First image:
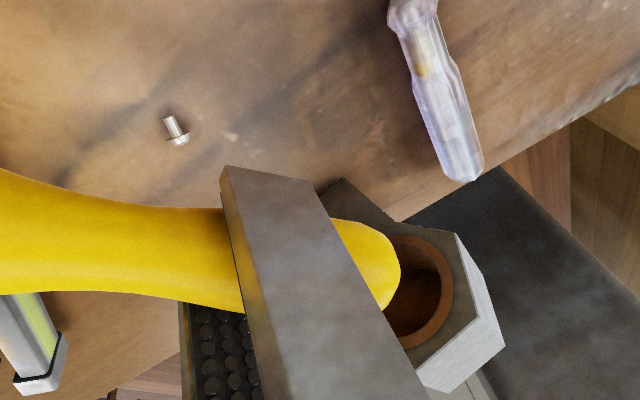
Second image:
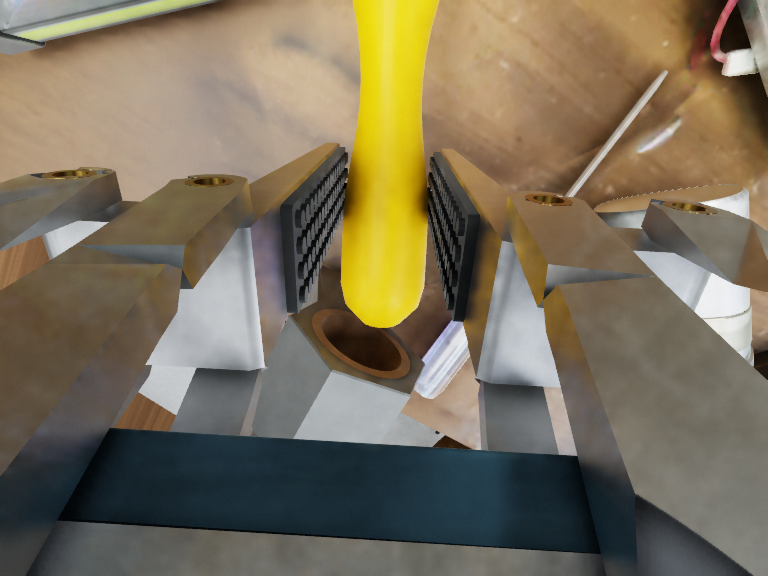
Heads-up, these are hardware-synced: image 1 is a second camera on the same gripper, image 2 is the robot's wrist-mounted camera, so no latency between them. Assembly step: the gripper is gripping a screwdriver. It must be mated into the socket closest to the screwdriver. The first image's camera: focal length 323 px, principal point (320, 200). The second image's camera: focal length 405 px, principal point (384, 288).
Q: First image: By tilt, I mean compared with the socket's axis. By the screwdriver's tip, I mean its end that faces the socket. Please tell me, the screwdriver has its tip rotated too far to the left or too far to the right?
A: Too far to the right.

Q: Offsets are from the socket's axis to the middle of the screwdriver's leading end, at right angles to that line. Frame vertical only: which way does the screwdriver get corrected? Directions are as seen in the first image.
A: Toward the bottom

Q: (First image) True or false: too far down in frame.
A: False

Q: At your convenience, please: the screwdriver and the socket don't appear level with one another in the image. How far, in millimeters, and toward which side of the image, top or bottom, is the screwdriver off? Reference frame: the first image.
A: Toward the top, 1.0 mm

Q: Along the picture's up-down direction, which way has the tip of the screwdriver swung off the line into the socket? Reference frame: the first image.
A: Upward

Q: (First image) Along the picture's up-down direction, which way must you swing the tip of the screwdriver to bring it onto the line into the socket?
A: Downward

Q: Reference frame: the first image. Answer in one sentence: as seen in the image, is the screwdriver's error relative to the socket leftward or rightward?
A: Its error is rightward.

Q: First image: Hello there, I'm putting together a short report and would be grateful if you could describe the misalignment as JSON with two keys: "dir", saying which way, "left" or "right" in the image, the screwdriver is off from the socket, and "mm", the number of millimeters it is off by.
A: {"dir": "right", "mm": 1.7}
